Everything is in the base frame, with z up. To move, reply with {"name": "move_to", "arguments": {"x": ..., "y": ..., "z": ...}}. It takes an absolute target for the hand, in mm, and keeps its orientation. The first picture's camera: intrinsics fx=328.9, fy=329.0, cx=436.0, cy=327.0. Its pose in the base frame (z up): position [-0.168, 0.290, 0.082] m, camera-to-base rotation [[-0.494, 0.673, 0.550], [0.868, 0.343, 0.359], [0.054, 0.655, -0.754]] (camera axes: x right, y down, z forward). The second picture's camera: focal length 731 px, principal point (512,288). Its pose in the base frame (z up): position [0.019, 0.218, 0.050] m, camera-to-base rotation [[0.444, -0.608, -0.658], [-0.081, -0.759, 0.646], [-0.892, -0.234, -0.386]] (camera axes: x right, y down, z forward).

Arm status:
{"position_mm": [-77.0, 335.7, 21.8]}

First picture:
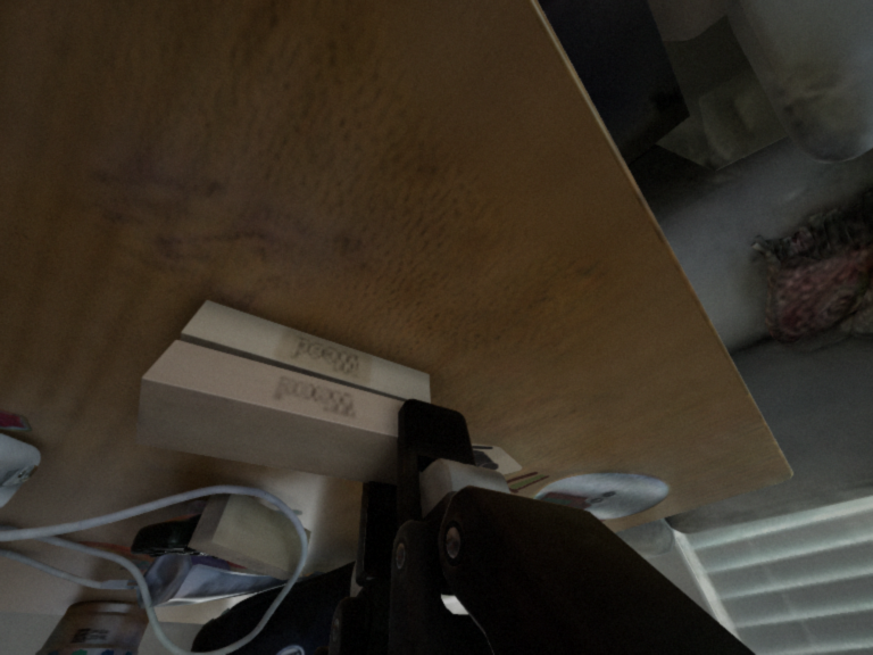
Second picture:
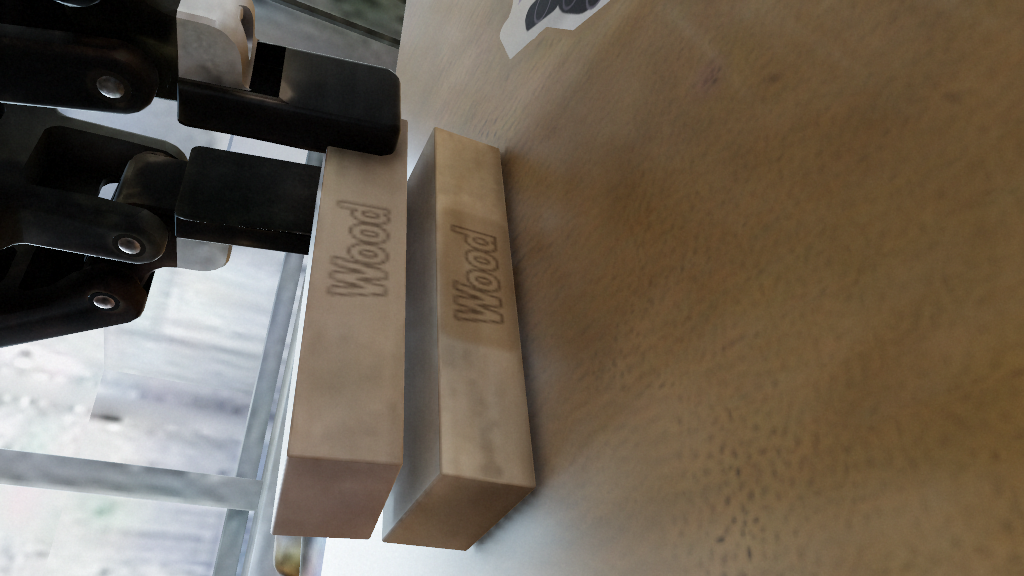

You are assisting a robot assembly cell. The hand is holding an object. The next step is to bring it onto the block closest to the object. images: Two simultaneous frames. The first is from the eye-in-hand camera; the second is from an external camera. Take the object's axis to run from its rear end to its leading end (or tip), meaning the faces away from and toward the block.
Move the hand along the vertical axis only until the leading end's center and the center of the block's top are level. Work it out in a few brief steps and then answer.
Now at [-77.0, 335.7, 21.8]
Move by [0.0, 0.0, -3.4]
x: -77.0 + 0.0 = -77.0
y: 335.7 + 0.0 = 335.7
z: 21.8 - 3.4 = 18.4
So: {"name": "move_to", "arguments": {"x": -77.0, "y": 335.7, "z": 18.4}}
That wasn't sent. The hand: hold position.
{"name": "move_to", "arguments": {"x": -77.0, "y": 335.7, "z": 21.8}}
